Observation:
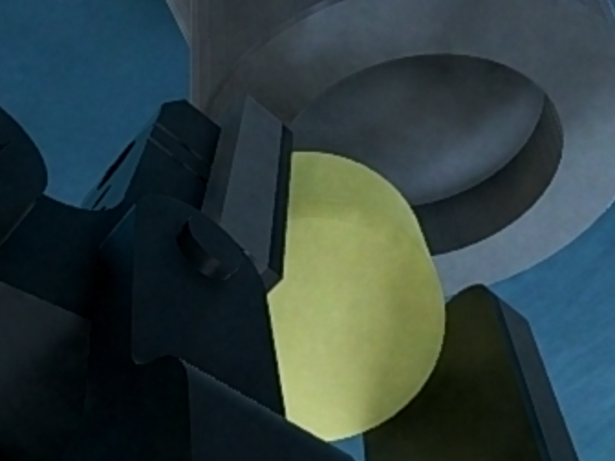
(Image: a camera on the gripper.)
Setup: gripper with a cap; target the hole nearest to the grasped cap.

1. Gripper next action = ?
Swing the cap's tail end 2° to the left and 27° away from the viewer, pivoting on its leading end. Move the cap 16.2 mm to the right and 4.8 mm toward the viewer. Then push it straight in.
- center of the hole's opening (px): [417, 167]
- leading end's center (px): [303, 268]
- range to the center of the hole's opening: 13.3 cm
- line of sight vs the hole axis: 46°
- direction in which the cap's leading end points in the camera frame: [0.00, -0.37, 0.93]
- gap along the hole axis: 9.8 mm
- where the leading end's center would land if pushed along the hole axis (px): [297, 211]
